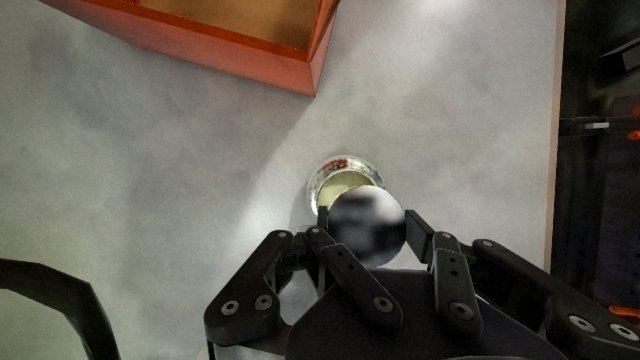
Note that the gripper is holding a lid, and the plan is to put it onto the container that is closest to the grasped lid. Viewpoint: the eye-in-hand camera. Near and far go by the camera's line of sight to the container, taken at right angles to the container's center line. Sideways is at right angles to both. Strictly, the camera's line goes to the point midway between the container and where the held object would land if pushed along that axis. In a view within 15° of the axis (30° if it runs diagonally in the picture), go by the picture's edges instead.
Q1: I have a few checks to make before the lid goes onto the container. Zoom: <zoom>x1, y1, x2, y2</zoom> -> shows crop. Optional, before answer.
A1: <zoom>250, 110, 420, 280</zoom>
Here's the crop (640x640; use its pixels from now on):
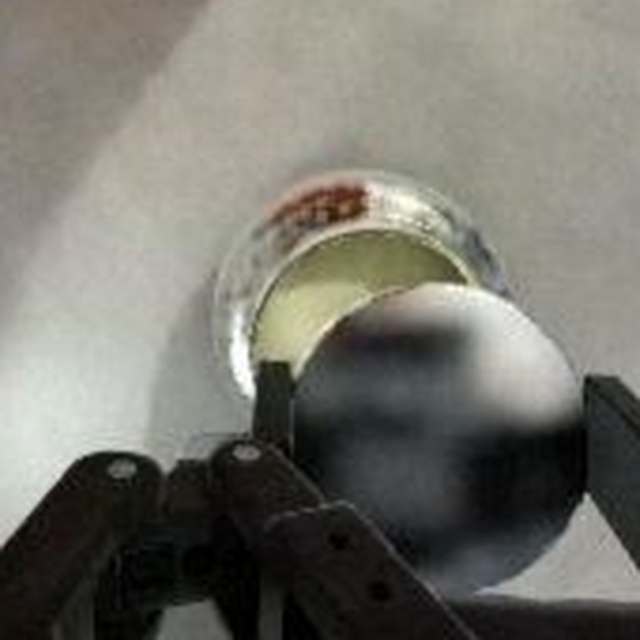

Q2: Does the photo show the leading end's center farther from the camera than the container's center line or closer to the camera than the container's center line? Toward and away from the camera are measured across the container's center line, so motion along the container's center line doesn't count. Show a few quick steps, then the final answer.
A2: Leading end at (426, 429), container at (376, 355)
Gap along the axis ≈ 11.4 mm
Pushed straight on, it lands at (416, 410)
Its miss has a component of 67.2 px farther from the camera
Scale that way ≈ 4.13 px/mm
Offset = 67.2 / 4.13 = 16.3 mm
Answer: farther

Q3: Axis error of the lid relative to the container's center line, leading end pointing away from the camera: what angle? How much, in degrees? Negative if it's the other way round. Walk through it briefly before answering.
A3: Leading end at (426, 429)
10 mm back along its center line: (435, 435)
If it were straight, that would be at (436, 447)
The difference has a component of 10.2 px closer to the camera
At about 4.59 px/mm, that's 10.2 / 4.59 = 2.2 mm
Its rear end leans asin(2.2 / 10) = 13° that way, so its leading end points farther from the camera
Answer: +13

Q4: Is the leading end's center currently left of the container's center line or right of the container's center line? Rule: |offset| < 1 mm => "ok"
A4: right

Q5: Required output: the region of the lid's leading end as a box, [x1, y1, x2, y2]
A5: [281, 284, 572, 577]

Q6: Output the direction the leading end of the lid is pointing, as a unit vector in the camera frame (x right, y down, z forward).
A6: [0.02, 0.07, 1.00]

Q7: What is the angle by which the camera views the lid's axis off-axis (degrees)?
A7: 13 deg

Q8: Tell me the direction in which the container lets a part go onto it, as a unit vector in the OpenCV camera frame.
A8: [0.01, -0.17, 0.99]
